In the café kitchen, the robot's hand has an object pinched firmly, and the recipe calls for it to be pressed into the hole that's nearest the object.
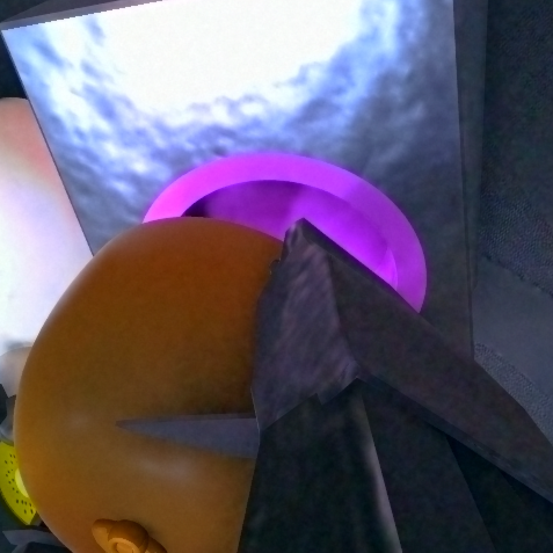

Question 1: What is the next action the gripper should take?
Swing the object's rear end 7° right, pivoting on its leading end. Shift the object 7.7 mm right and 11.6 mm away from the camera. Then push it straight in.
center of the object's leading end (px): x=222, y=340
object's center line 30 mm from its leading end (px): x=139, y=524
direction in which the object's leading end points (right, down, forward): [0.22, -0.43, 0.88]
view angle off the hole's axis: 39°
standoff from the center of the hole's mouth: 31.5 mm
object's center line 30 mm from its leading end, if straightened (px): x=172, y=536
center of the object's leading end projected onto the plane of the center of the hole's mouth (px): x=250, y=228
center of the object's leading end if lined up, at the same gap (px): x=259, y=400
